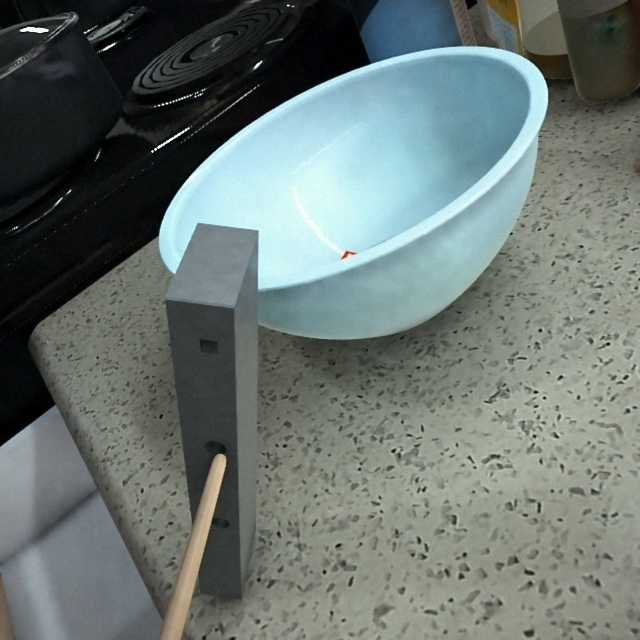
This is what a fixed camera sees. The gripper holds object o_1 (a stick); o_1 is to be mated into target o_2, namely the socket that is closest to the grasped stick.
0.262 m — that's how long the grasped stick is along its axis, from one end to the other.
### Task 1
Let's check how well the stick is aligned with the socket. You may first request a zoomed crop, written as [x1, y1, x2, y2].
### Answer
[150, 350, 350, 550]
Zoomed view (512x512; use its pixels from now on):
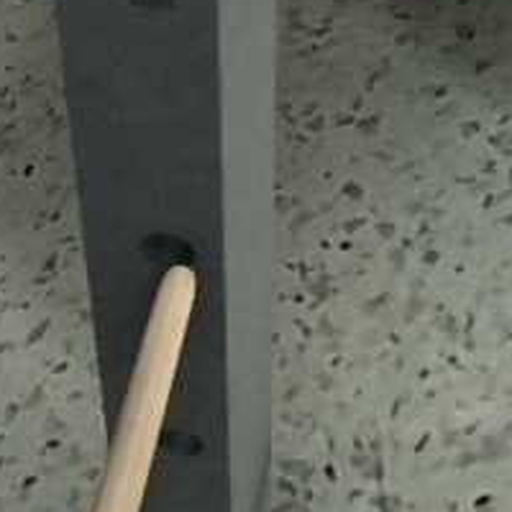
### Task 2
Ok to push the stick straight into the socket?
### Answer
Not yet. Swing the stick's tail end 24° towards the camera, pivoting on its leading end. Move the stick 2.1 mm left and 4.7 mm away from the camera. Then slide it straight in.
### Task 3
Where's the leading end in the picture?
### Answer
(183, 267)
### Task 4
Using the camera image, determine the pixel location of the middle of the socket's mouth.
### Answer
(167, 251)
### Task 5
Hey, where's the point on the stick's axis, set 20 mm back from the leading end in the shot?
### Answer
(128, 463)
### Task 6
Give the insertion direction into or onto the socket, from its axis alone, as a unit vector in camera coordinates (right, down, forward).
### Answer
[0.11, -0.67, 0.73]
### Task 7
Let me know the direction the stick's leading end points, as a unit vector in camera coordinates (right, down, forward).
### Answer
[0.22, -0.89, 0.40]
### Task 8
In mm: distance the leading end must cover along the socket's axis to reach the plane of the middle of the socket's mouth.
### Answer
4.7 mm
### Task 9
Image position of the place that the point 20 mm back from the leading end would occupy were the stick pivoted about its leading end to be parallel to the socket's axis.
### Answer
(137, 439)
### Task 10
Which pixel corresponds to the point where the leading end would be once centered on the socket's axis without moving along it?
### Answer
(157, 287)
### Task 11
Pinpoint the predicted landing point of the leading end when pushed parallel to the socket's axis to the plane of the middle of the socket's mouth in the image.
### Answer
(193, 231)
